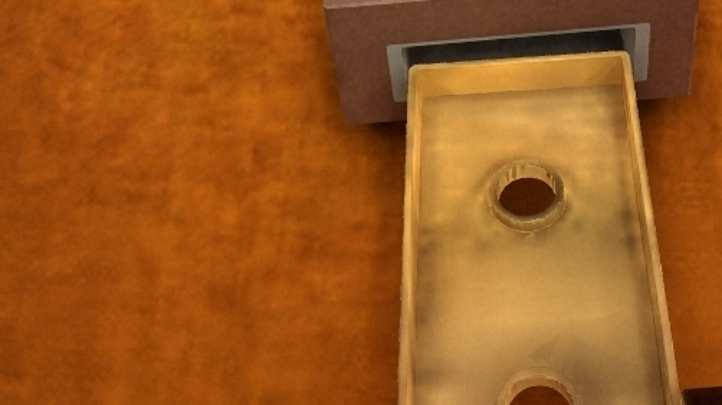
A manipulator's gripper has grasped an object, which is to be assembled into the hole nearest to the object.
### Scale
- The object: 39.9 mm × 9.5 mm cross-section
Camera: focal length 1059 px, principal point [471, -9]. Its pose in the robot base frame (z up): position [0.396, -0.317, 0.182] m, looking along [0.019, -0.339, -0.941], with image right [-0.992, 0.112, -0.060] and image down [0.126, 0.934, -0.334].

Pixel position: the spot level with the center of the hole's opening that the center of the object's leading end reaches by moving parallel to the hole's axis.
[517, 62]
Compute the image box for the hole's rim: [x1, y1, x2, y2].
[400, 27, 636, 98]
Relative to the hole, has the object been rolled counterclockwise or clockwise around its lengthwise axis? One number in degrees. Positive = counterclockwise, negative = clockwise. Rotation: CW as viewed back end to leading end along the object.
2
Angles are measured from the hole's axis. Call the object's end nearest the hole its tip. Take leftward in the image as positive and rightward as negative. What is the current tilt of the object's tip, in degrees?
-4°
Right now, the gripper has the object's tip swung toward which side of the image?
Right
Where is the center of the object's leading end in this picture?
[519, 73]
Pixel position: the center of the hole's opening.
[519, 63]
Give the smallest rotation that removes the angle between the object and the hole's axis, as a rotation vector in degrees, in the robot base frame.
[7, -2, 3]
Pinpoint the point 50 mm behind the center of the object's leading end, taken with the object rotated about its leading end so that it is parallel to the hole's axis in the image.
[553, 302]
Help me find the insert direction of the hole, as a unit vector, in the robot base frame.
[0.00, -0.85, -0.53]
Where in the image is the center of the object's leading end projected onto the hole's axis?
[521, 74]
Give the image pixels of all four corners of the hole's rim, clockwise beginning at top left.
[400, 47], [636, 27], [633, 78], [407, 98]
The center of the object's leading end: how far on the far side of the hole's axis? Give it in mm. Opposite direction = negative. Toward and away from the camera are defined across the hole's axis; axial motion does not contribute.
-0.4
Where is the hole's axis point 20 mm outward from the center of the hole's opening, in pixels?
[531, 141]
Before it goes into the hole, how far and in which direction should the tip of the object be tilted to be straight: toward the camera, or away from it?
7° away from the camera
